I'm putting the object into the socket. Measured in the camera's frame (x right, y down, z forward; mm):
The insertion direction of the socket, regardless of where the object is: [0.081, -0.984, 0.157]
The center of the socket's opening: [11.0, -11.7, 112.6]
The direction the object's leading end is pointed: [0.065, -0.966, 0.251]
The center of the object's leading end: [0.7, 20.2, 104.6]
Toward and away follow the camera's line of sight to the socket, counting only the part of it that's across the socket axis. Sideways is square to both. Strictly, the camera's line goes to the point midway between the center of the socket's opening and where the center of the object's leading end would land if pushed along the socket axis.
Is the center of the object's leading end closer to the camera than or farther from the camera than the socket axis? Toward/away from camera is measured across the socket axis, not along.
closer

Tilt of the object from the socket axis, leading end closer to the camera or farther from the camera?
farther

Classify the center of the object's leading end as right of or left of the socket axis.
left

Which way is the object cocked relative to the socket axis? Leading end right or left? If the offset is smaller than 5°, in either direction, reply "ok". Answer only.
ok
